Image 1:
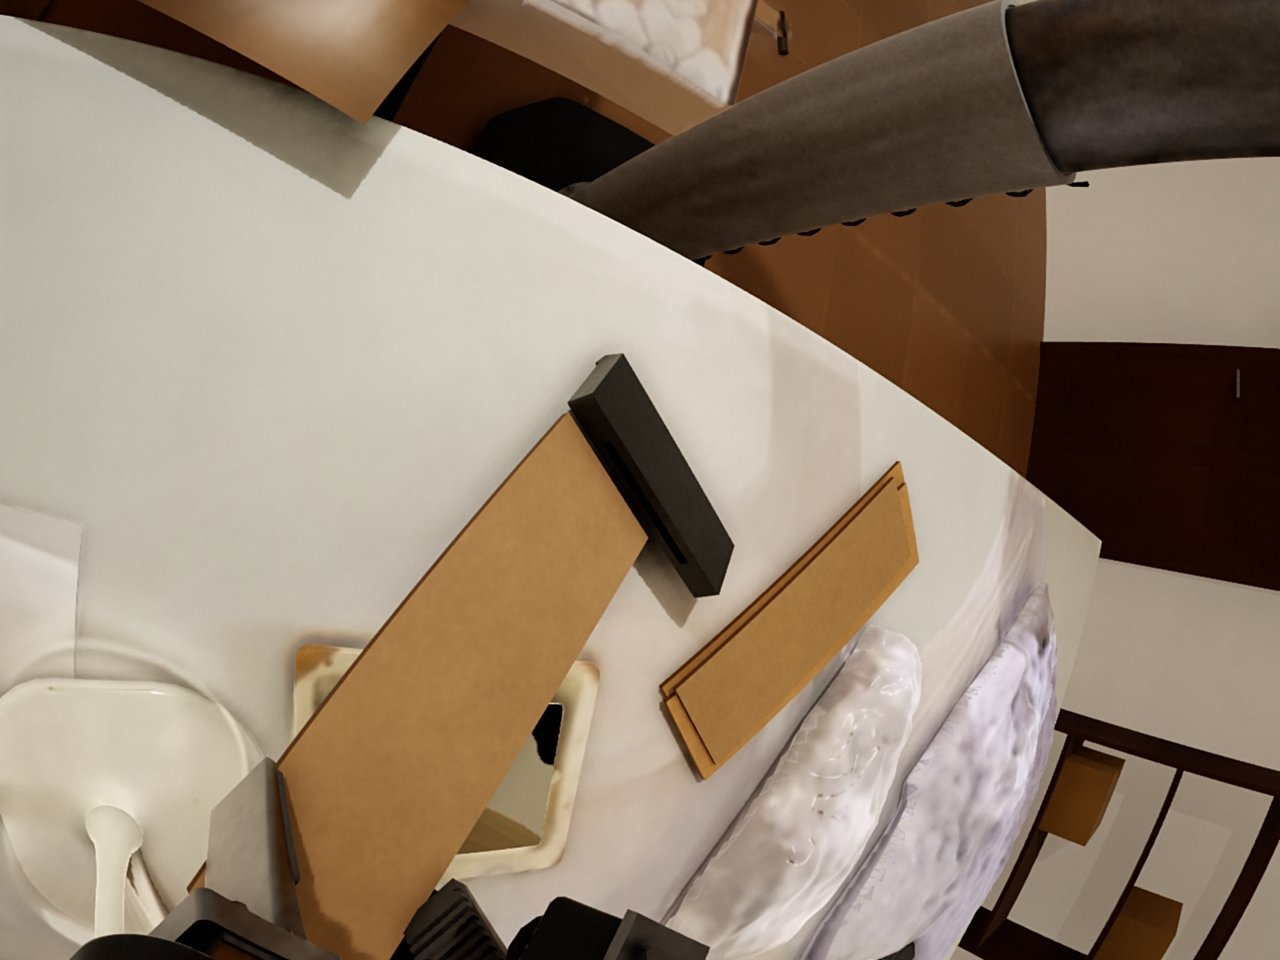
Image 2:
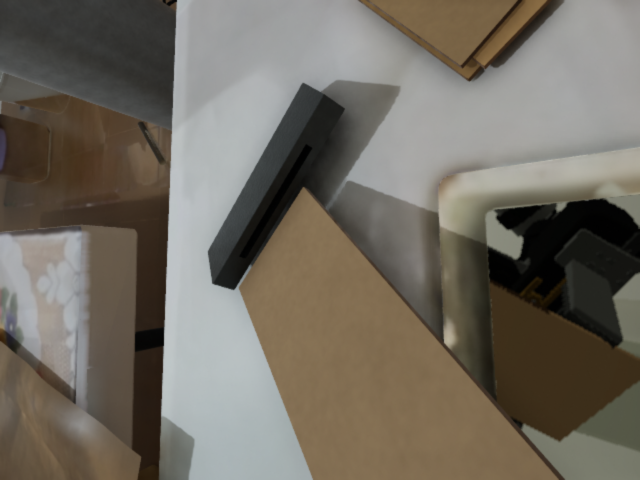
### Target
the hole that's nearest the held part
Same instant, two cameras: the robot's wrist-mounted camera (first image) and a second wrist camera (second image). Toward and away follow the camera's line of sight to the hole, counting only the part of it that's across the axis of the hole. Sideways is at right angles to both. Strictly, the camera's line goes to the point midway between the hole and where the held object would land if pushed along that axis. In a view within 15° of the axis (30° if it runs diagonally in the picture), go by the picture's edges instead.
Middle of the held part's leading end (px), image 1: [607, 478]
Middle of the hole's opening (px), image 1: [647, 506]
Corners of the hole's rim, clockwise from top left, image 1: [602, 443], [610, 441], [687, 562], [680, 564]
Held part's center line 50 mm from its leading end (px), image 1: [539, 574]
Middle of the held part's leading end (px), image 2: [271, 240]
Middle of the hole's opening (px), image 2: [274, 204]
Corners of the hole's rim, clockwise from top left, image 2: [306, 144], [312, 147], [245, 258], [238, 256]
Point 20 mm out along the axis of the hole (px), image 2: [284, 225]
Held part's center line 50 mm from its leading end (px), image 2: [312, 310]
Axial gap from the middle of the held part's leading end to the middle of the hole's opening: 1 mm
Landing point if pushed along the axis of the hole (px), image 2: [271, 239]
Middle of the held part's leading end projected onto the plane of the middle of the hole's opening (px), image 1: [608, 477]

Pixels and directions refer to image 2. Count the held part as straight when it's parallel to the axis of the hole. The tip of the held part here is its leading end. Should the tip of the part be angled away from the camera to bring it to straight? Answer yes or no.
yes

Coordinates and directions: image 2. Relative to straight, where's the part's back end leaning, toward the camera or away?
It's leaning away from the camera.

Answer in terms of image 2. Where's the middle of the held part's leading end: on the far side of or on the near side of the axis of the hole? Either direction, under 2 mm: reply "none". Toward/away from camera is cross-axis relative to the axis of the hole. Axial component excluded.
Far side

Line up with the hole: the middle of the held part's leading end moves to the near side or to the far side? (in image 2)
Near side

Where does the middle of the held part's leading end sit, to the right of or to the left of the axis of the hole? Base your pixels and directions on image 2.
Left

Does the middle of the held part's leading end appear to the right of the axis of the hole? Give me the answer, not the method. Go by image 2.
No

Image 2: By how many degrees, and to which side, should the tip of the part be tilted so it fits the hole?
4° to the right

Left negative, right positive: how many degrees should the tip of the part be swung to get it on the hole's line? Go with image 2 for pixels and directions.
4°

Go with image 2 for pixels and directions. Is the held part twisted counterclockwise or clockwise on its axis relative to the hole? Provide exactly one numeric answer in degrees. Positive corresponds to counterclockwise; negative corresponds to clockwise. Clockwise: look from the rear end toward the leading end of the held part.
-1
